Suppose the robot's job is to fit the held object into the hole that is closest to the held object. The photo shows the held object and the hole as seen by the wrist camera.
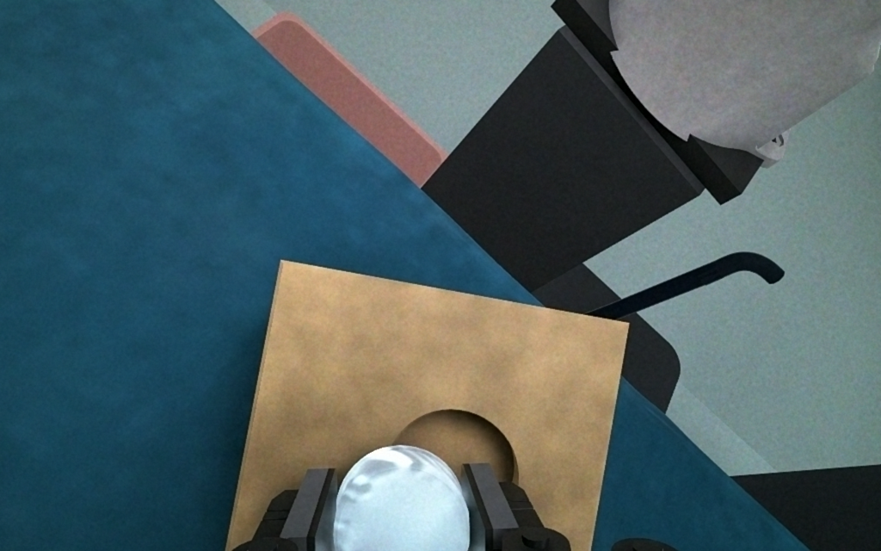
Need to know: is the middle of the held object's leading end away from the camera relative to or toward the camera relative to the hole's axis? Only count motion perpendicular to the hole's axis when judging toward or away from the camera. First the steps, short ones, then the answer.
Leading end at (400, 508), hole at (451, 476)
Gap along the axis ≈ 14.8 mm
Pushed straight in, it lands at (404, 489)
Its miss has a component of 15.5 px away from the camera
Scale that way ≈ 3.64 px/mm
Offset = 15.5 / 3.64 = 4.3 mm
Answer: Away
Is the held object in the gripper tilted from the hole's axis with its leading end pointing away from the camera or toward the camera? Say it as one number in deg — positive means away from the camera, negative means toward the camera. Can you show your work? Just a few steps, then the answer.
If it were straight, the held object would be seen about 20° from end-on
It's seen about 19° from end-on
Its tail end leans 20 - 19 = 1° toward the camera, so its leading end points away from the camera
Answer: 1
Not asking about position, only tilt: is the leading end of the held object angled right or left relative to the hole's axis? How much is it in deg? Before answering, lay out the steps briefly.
Leading end at (400, 508)
10 mm back along its center line: (400, 523)
If it were straight, that would be at (397, 523)
The difference has a component of 2.7 px right
At about 4.24 px/mm, that's 2.7 / 4.24 = 0.6 mm
Its tail end leans asin(0.6 / 10) = 3° that way, so its leading end points left
Answer: Left, 3°
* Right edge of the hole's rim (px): (518, 481)
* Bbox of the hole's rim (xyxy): [383, 409, 518, 544]
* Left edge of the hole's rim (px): (383, 472)
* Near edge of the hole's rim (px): (455, 408)
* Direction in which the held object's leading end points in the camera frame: [-0.06, 0.04, 1.00]
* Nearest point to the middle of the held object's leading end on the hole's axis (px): (452, 494)
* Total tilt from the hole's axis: 4°
